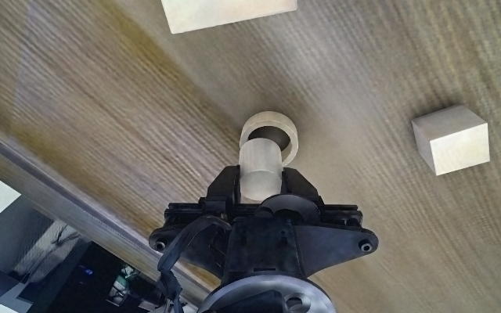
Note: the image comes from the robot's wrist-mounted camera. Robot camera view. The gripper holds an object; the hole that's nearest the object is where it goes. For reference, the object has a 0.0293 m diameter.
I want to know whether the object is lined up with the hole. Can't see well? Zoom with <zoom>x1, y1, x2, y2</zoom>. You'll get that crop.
<zoom>220, 110, 320, 210</zoom>
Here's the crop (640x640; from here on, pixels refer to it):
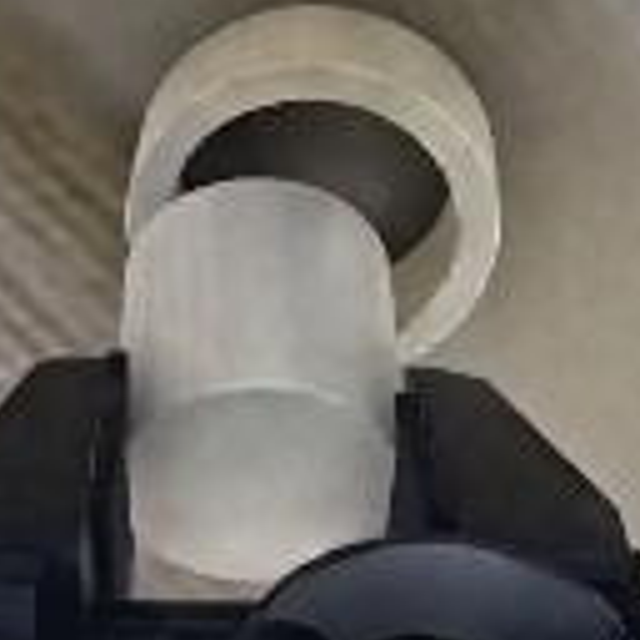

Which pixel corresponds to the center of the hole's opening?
(310, 233)

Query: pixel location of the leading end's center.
(257, 280)

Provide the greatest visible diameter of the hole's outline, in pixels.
293

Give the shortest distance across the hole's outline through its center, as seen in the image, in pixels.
251

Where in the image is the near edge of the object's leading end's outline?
(266, 176)

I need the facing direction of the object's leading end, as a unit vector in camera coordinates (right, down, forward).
[0.02, -0.67, 0.74]

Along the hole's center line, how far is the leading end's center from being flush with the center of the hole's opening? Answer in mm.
4.5 mm

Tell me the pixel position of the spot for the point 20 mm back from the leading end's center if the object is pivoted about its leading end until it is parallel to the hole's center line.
(245, 388)

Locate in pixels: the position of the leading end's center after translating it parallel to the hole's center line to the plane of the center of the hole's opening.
(259, 258)

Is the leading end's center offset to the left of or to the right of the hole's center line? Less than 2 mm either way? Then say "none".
left

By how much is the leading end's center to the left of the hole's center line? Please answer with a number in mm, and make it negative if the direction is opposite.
5.5

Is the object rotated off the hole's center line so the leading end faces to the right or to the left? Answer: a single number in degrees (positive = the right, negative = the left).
-5

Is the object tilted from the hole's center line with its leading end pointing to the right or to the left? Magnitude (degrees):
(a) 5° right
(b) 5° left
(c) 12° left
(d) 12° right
b

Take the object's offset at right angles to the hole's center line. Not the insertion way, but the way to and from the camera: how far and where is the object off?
3.9 mm too far from the camera

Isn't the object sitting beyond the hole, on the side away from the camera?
Yes

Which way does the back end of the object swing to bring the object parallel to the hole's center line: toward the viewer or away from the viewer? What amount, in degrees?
9° toward

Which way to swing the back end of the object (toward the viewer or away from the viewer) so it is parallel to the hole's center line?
toward
